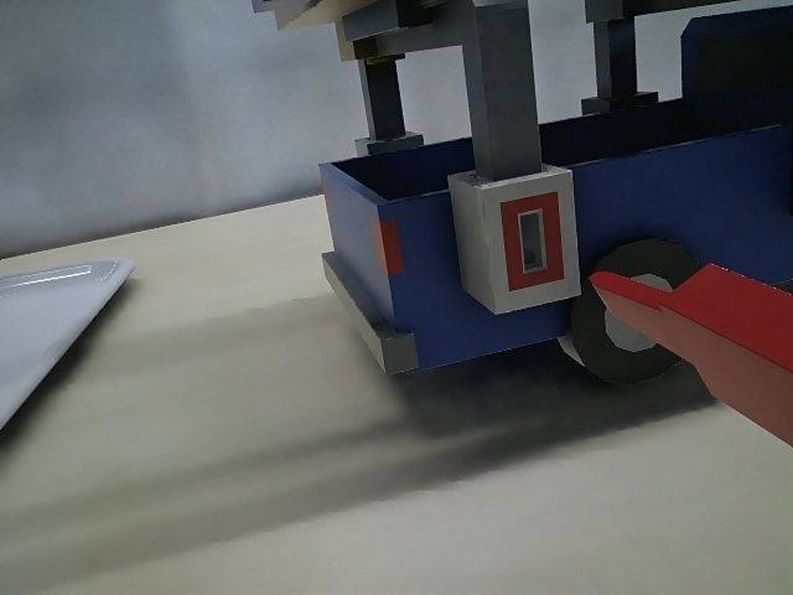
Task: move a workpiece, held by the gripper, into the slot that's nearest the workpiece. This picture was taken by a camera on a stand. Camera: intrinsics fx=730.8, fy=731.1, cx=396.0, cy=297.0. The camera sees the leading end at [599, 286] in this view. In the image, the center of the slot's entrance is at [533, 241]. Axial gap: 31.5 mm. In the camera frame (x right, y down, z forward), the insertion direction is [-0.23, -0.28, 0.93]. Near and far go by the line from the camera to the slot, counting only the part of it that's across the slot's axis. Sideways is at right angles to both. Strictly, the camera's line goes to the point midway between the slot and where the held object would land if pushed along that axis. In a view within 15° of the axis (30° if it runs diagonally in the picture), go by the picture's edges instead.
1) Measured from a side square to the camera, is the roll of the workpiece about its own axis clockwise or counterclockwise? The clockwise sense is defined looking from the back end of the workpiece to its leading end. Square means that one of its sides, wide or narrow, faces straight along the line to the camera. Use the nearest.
Clockwise

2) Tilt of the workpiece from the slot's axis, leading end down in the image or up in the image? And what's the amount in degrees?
0 degrees

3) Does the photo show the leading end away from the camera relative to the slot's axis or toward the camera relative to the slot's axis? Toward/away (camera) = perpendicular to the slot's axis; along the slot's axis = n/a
Away

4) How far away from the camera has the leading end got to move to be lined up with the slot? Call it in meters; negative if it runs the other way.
-0.0008

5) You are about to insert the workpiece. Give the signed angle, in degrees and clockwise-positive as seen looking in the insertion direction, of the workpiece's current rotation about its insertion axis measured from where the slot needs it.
-26°

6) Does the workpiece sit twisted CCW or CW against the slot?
It sits twisted 26° CCW.

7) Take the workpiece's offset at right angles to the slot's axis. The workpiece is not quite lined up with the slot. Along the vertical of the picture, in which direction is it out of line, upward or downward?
Downward

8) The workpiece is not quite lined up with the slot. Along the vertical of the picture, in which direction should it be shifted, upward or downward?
Upward

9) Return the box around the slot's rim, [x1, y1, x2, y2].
[520, 210, 545, 272]

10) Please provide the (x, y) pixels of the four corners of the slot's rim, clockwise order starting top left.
[520, 215], [540, 210], [545, 267], [525, 272]

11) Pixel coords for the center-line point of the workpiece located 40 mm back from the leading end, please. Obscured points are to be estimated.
[738, 363]

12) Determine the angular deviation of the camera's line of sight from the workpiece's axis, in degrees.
32 degrees

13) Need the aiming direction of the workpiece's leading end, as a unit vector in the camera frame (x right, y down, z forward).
[-0.22, -0.28, 0.93]

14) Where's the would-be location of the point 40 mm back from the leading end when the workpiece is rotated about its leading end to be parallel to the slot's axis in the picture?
[740, 363]

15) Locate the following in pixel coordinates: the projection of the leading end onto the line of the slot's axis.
[600, 276]
